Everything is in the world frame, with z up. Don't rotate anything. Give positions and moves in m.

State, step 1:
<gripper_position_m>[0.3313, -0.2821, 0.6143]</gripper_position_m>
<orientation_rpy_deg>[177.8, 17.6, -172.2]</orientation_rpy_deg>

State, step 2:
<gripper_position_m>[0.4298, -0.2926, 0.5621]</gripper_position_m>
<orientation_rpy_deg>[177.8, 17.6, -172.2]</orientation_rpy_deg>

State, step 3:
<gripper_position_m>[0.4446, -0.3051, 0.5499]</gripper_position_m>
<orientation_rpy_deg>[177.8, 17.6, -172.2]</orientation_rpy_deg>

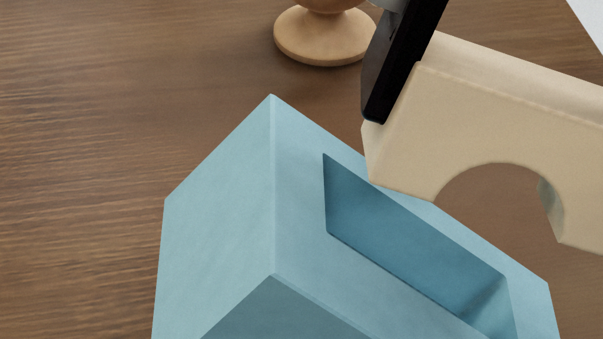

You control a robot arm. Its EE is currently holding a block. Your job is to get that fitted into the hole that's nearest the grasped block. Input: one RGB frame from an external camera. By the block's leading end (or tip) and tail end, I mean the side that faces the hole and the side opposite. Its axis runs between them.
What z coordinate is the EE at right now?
0.5499
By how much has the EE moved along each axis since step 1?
[0.1133, -0.0230, -0.0644]
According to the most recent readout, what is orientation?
[177.8, 17.6, -172.2]
